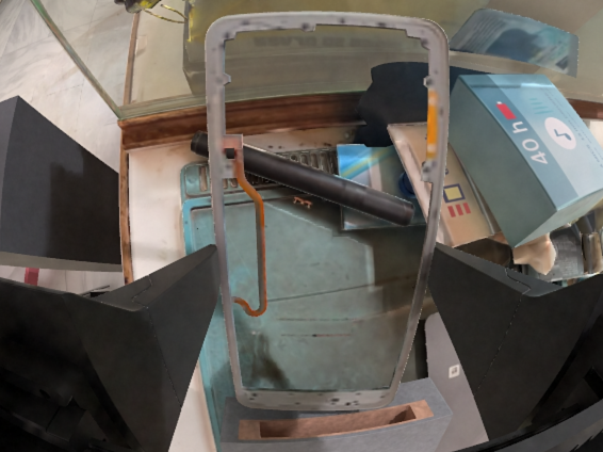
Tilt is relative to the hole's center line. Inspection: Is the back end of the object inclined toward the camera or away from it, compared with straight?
The back end is inclined 5.2° toward the camera.
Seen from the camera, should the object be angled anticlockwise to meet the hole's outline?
Yes
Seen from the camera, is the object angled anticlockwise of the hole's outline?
No
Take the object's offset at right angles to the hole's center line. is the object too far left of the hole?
yes
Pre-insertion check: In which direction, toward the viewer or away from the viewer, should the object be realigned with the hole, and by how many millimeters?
Toward the viewer, 2.1 mm
